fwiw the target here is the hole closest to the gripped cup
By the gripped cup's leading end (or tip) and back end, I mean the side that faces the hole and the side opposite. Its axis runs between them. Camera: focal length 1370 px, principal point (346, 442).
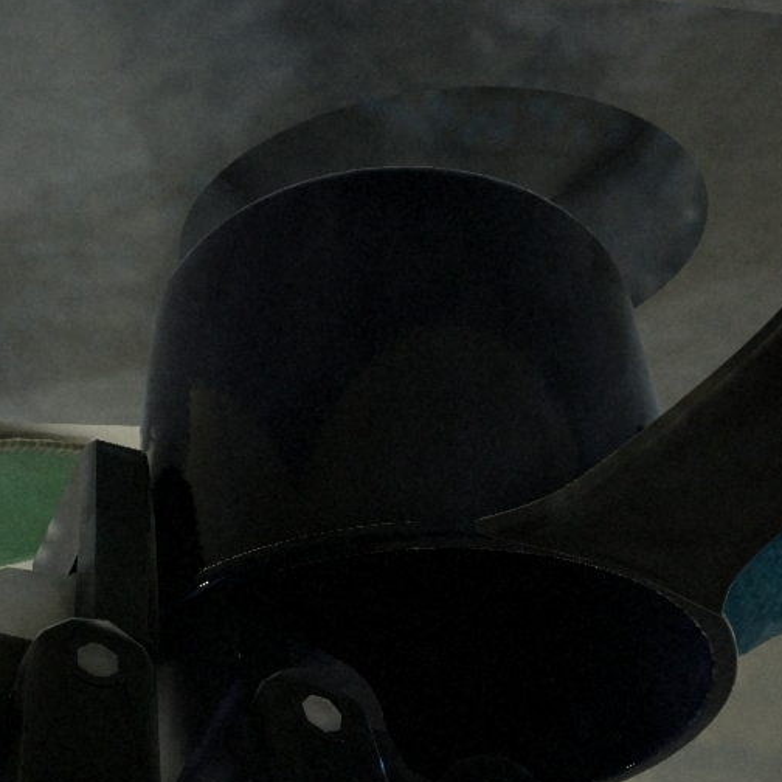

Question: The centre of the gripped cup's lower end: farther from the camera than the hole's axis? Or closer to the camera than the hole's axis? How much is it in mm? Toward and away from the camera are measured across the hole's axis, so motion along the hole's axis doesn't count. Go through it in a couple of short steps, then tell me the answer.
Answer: Leading end at (390, 333), hole at (441, 252)
Gap along the axis ≈ 11.0 mm
Pushed straight in, it lands at (385, 270)
Its miss has a component of 11.8 px farther from the camera
Scale that way ≈ 3.4 px/mm
Offset = 11.8 / 3.4 = 3.5 mm
=> 3.5 mm farther

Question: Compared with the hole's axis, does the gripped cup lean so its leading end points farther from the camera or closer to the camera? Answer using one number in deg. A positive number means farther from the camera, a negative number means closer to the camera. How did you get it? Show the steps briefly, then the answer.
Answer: If it were straight, the gripped cup would be seen about 62° from end-on
It's seen about 48° from end-on
Its back end leans 62 - 48 = 14° closer to the camera, so its leading end points farther from the camera
=> 14
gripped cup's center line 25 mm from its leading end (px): (400, 469)
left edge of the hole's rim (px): (184, 278)
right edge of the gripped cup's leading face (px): (620, 312)
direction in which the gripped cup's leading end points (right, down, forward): [-0.03, -0.80, 0.60]
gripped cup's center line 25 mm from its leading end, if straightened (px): (403, 489)
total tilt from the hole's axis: 14 deg
